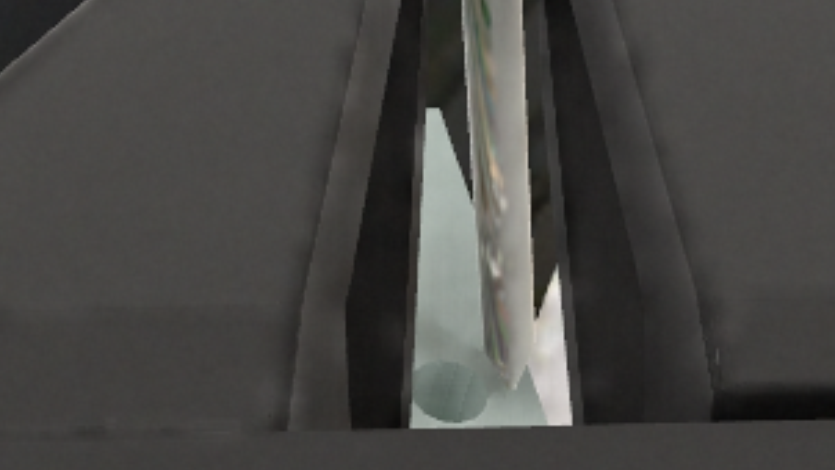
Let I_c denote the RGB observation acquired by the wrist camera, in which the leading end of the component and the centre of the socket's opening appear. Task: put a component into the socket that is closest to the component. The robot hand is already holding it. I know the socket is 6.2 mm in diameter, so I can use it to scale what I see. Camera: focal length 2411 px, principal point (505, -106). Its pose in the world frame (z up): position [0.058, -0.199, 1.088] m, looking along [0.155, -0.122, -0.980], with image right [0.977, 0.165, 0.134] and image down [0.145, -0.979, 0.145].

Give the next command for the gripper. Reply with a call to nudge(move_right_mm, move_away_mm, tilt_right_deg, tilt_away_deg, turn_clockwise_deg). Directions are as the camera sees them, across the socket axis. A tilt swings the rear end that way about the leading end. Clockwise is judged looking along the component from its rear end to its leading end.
nudge(-4.4, -1.9, 14, 4, 0)

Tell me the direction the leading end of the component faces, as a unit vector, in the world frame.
[0.24, -0.84, -0.48]

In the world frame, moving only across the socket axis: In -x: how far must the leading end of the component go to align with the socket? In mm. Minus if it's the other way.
4.8

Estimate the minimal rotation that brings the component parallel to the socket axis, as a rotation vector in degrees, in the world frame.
[0, 7, -12]

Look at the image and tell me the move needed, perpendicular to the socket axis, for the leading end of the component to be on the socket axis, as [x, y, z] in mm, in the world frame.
[-4.8, -0.3, 0.6]
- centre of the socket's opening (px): (448, 391)
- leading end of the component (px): (511, 386)
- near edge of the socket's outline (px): (439, 420)
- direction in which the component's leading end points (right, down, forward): [0.03, 0.79, 0.62]

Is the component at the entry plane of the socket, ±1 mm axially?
yes
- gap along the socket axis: 0.6 mm
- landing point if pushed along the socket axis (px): (509, 391)
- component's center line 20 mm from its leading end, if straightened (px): (569, 203)
